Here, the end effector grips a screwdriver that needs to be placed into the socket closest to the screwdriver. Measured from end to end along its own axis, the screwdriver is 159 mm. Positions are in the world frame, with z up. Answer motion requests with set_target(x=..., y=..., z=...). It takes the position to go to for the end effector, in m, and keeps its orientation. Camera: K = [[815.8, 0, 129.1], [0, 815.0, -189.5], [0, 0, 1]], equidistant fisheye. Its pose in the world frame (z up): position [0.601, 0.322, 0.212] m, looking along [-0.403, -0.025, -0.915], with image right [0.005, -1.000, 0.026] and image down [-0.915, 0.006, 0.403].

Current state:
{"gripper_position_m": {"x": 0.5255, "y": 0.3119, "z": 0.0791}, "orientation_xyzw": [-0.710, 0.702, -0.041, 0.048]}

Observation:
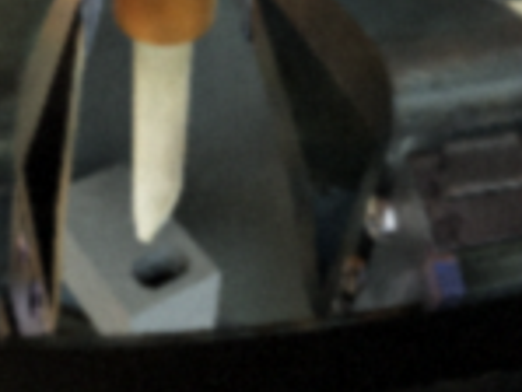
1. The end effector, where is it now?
{"x": 0.5255, "y": 0.3119, "z": 0.0791}
